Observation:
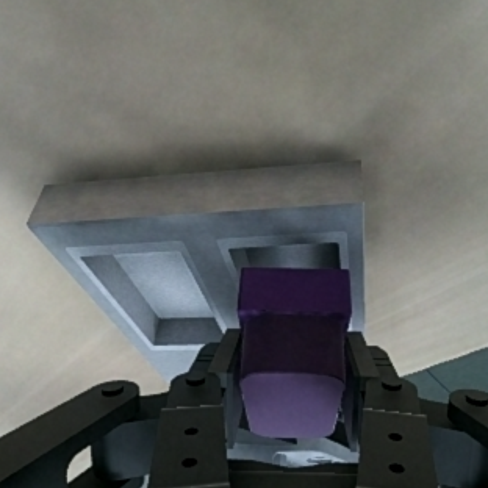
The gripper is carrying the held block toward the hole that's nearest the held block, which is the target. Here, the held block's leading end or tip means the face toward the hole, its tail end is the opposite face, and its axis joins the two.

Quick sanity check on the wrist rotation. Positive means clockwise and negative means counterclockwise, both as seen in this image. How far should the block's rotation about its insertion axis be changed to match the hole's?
-8°
